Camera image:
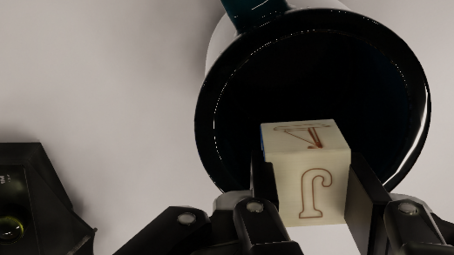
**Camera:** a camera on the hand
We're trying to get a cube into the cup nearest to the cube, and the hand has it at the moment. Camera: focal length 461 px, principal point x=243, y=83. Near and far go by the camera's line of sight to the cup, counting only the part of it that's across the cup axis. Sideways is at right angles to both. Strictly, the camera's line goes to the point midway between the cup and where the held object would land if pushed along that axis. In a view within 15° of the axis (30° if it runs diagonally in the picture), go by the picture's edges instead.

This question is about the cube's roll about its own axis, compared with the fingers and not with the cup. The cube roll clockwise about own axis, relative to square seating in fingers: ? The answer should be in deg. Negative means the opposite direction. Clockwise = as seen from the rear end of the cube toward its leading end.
-5
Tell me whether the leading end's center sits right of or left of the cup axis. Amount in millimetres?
left, 10.4 mm
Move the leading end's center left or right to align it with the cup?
right
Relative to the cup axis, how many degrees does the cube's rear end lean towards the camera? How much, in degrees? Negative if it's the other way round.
5
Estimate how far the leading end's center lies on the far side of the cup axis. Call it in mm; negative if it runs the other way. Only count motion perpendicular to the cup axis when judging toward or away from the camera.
1.6
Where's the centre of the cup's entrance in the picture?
x=314, y=127
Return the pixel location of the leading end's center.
x=297, y=153
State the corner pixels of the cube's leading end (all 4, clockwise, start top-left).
x=259, y=122, x=333, y=118, x=334, y=183, x=263, y=188
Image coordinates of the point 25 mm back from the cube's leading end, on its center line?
x=306, y=183
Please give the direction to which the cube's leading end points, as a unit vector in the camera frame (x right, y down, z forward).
[-0.01, -0.28, 0.96]
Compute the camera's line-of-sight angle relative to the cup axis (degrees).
29°
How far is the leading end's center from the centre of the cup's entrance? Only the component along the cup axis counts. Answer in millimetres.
12.6 mm
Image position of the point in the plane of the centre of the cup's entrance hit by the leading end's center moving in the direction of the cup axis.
x=292, y=139
